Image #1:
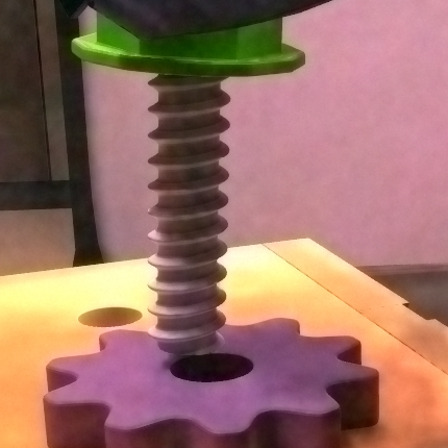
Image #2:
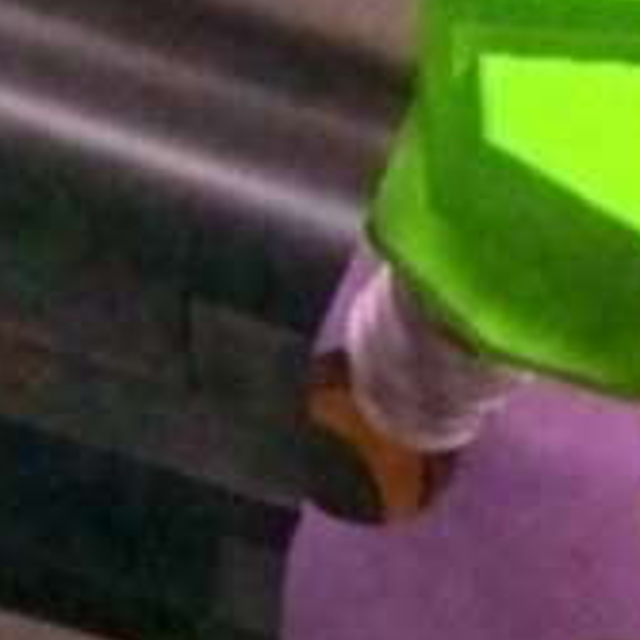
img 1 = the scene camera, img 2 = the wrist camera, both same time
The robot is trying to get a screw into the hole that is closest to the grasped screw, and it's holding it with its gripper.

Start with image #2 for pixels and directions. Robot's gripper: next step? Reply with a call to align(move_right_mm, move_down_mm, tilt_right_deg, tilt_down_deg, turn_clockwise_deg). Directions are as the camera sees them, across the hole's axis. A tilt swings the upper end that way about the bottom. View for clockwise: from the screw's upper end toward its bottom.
align(-3.5, 3.6, -1, -4, 0)

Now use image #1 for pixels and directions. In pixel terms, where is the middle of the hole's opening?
(212, 366)

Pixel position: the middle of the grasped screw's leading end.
(190, 345)

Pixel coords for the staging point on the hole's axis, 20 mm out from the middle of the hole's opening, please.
(205, 248)

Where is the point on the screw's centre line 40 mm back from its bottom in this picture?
(193, 101)

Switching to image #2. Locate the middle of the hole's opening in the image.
(365, 434)

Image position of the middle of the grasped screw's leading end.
(421, 377)

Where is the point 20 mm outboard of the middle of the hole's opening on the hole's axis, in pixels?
(435, 324)

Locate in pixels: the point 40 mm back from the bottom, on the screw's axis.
(591, 170)

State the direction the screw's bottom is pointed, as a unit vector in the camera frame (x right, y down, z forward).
[-0.23, 0.36, 0.90]

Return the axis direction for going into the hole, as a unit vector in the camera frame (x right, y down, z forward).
[-0.22, 0.42, 0.88]

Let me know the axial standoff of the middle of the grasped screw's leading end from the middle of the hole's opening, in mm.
2.5 mm

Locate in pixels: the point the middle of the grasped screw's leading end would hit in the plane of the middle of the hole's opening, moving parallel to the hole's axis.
(413, 391)

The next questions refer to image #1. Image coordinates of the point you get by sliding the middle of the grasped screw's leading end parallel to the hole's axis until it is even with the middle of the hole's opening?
(191, 359)
